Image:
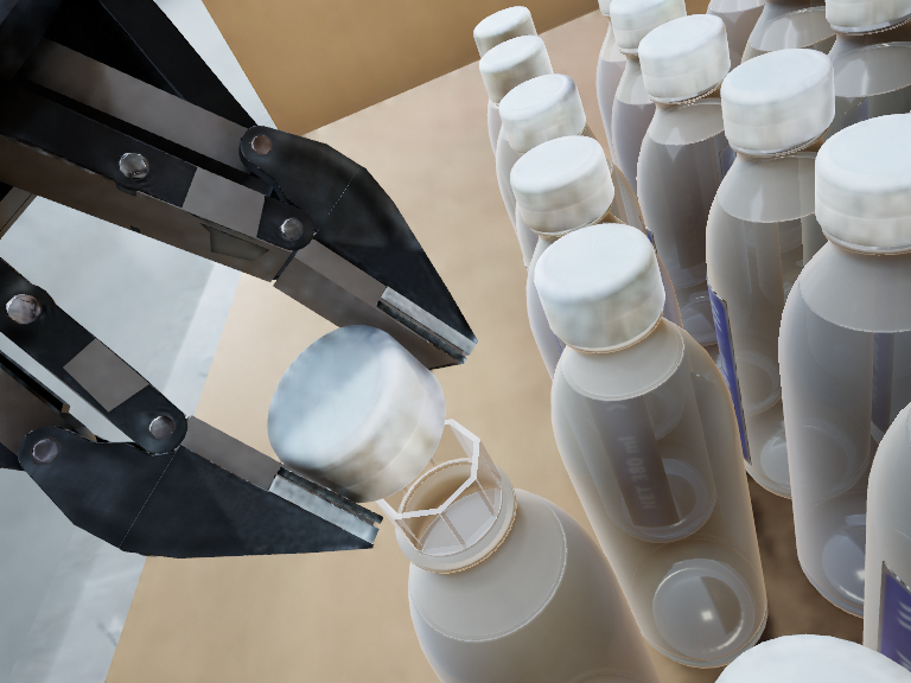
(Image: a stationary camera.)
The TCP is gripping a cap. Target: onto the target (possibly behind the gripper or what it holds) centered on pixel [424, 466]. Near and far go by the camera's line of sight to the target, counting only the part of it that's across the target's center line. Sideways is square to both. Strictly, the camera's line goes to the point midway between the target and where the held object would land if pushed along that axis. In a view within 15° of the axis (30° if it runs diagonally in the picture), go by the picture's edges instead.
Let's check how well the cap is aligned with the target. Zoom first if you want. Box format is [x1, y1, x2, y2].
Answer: [260, 310, 530, 580]
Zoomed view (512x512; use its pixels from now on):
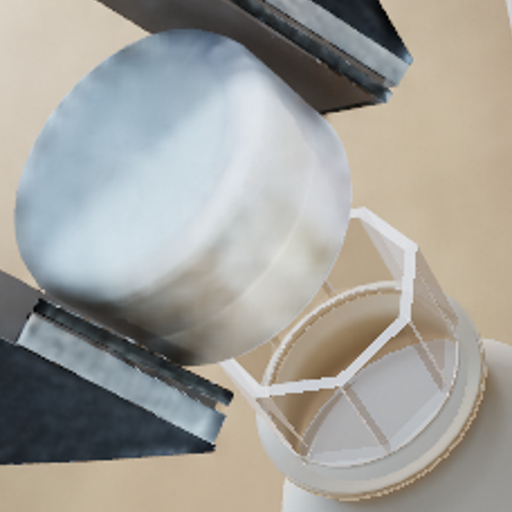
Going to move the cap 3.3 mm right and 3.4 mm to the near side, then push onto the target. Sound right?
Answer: No. Swing the cap's rear end 12° right and 6° to the far side, pivoting on its lower end. Then make that move, and push it straight on.
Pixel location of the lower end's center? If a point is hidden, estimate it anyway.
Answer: (228, 228)
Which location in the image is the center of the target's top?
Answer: (311, 297)
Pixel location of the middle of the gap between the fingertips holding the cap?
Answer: (259, 236)
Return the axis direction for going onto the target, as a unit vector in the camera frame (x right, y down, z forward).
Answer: [0.37, 0.70, 0.61]
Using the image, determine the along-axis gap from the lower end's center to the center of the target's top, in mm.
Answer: 13.0
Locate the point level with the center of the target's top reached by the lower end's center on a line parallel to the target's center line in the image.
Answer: (276, 296)
